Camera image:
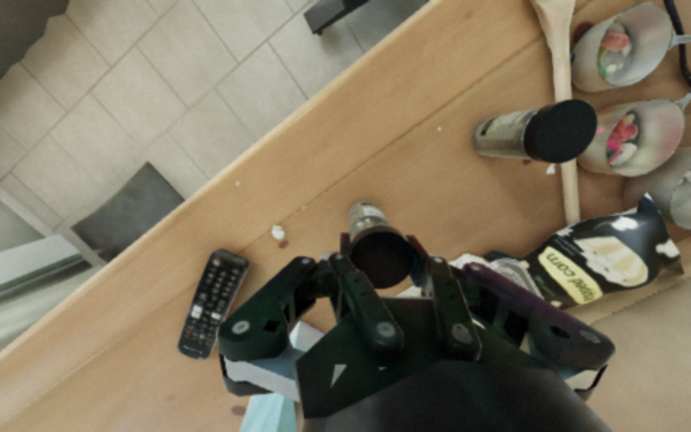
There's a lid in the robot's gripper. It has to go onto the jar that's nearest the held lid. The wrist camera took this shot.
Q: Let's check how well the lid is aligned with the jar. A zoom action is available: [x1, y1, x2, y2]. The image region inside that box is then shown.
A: [320, 170, 460, 310]
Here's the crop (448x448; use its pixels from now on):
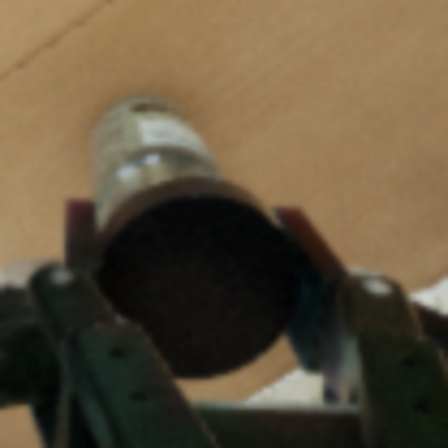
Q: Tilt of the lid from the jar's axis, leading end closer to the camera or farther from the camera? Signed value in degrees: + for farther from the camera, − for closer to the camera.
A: 0
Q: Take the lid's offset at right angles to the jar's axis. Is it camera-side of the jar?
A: Yes.
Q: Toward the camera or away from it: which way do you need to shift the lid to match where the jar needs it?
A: Away
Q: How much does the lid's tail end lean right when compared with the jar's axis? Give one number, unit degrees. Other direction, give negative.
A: 0
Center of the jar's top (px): [170, 242]
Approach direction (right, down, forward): [-0.01, -0.30, 0.95]
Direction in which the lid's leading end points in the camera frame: [-0.01, -0.31, 0.95]
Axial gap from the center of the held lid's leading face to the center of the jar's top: 27 mm
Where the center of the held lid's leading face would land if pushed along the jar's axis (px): [173, 219]
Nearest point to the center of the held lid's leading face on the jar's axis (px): [185, 294]
